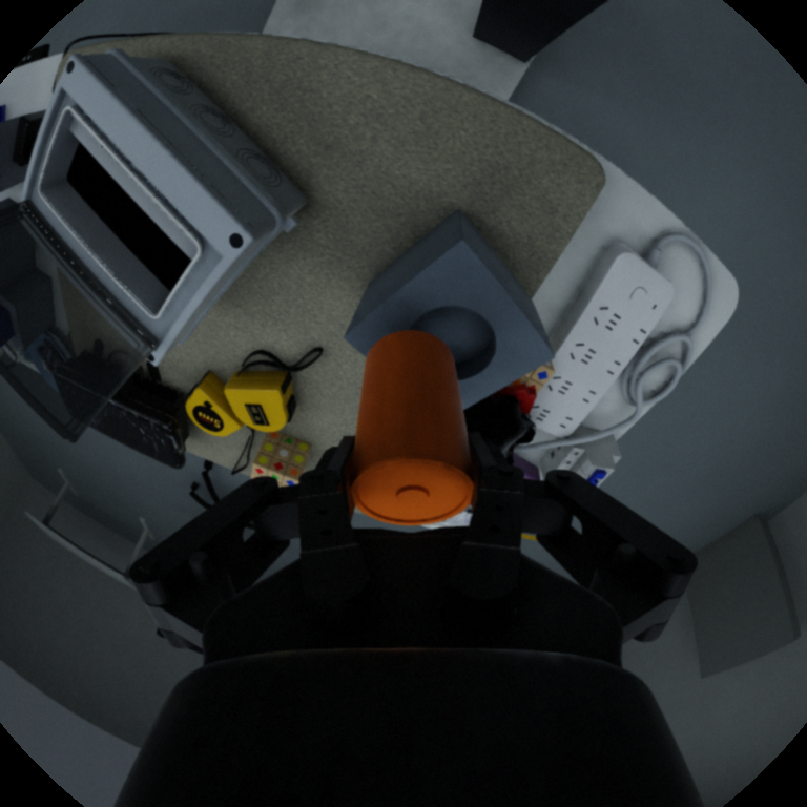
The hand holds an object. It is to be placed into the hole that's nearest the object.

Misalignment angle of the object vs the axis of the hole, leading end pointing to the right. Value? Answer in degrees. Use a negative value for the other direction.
-6.1
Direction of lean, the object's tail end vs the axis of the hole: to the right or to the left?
Right
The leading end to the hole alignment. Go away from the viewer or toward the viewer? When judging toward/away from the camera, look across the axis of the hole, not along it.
Toward
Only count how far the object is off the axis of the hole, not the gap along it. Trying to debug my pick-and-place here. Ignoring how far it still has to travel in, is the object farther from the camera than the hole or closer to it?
Farther
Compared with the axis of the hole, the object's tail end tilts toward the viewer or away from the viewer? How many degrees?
Toward, 0.5°
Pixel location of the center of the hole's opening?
[451, 346]
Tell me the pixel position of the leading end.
[409, 367]
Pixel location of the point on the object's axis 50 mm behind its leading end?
[411, 437]
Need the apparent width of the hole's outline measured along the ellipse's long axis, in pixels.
89 px
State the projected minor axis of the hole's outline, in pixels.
74 px
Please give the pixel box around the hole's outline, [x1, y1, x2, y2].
[406, 306, 495, 380]
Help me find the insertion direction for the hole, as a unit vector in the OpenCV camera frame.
[0.11, -0.68, 0.73]
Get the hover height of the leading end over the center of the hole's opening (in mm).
21.6 mm
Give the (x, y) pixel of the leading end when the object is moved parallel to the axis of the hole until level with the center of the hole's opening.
[413, 345]
